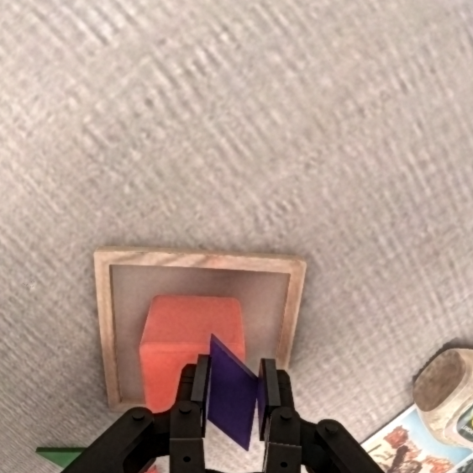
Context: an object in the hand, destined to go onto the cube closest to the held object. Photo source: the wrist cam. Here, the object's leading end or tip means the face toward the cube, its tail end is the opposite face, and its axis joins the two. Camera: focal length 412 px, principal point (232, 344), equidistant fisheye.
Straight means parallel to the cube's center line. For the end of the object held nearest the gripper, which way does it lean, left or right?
left
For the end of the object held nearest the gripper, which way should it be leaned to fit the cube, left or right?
right
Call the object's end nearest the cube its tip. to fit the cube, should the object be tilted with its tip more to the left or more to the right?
left
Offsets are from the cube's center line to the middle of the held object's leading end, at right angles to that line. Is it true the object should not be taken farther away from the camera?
Yes
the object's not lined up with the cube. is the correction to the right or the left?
to the left
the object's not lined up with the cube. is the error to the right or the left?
to the right
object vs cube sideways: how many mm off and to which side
21 mm, right
